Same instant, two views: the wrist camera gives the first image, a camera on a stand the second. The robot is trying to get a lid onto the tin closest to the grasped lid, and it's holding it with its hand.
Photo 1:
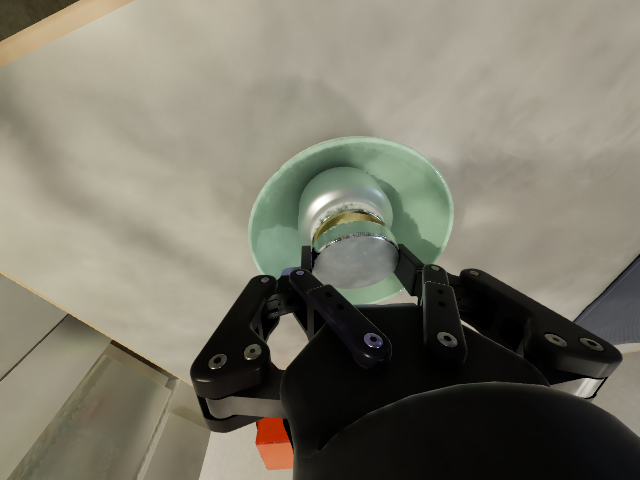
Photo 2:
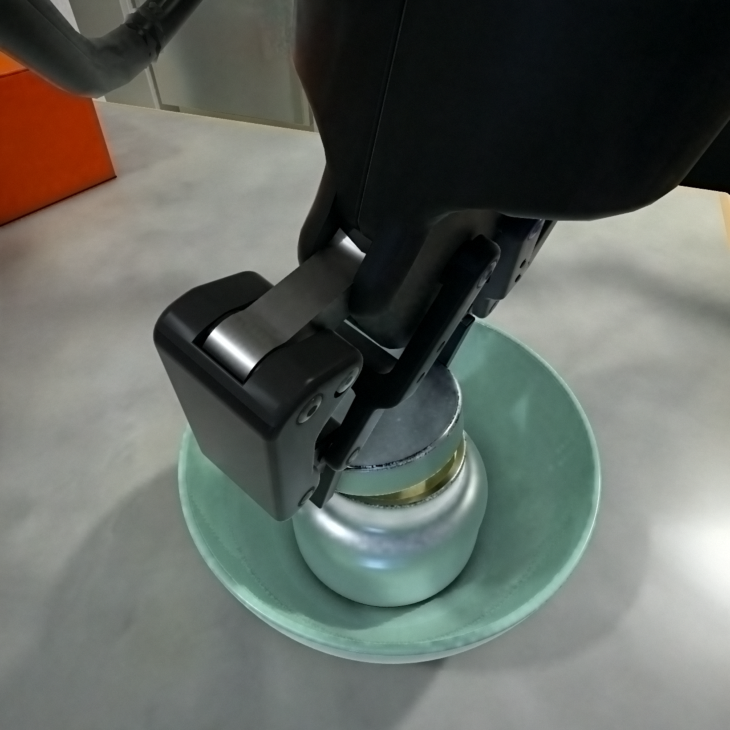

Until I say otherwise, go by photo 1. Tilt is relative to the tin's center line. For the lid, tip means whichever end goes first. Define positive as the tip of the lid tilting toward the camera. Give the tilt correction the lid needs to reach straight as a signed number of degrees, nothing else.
-10
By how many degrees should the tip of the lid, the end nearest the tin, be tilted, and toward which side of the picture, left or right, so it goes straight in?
4° to the left
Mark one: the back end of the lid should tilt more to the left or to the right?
right
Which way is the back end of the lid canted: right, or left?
It's canted left.
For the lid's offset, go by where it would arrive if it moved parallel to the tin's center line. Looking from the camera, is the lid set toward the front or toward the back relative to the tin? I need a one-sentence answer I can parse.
It is set toward the back.
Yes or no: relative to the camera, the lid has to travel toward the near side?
Yes
